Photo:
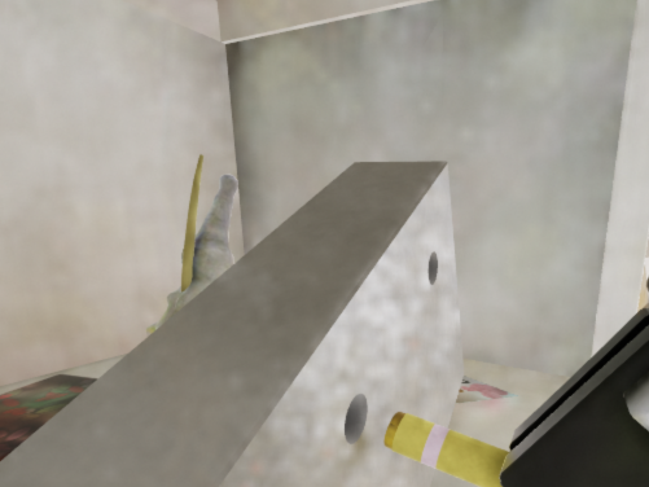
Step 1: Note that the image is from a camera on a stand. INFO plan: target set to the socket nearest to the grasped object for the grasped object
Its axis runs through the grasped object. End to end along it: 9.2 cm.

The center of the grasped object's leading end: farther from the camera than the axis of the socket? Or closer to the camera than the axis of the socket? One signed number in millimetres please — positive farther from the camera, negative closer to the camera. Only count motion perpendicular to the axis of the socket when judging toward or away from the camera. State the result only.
7.6
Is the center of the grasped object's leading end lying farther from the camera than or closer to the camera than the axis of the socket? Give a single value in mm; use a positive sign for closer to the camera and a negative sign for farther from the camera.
-7.6
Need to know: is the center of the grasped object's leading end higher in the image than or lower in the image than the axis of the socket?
lower
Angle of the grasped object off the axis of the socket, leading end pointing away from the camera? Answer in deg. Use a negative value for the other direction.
-6
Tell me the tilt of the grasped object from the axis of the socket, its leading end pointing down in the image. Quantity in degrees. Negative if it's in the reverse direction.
-11
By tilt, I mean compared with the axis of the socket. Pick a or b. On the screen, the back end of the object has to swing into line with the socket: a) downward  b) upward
b
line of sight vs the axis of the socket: 66°
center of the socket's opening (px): [356, 418]
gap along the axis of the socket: 4.4 mm
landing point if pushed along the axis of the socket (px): [371, 424]
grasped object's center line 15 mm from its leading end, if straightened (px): [464, 440]
